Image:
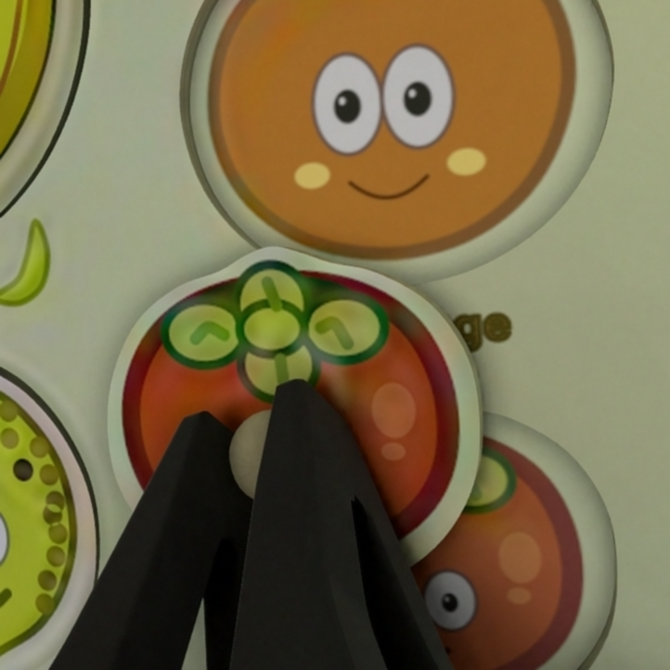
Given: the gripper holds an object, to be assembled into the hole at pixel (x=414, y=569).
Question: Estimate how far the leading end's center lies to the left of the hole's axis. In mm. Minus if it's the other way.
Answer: 17.2
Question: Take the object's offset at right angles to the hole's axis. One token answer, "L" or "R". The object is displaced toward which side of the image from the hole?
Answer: L
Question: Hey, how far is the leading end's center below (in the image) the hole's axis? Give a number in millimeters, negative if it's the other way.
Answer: -20.9
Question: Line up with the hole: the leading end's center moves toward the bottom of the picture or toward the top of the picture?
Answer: down
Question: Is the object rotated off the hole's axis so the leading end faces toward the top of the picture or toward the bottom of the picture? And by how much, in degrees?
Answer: 0.6° up
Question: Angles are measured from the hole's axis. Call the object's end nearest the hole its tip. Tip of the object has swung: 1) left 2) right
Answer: 2
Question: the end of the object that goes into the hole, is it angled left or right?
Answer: right
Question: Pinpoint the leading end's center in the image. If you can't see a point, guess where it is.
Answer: (290, 419)
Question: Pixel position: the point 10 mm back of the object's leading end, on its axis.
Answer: (264, 434)
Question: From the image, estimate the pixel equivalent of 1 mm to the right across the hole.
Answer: 7.1
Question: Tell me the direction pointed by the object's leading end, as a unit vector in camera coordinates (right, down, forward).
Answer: [0.25, -0.07, 0.97]
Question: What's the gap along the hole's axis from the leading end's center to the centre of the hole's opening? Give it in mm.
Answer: 2.3 mm
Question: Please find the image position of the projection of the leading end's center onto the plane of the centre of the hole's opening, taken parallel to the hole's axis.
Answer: (295, 416)
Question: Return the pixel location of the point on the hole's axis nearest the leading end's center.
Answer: (411, 575)
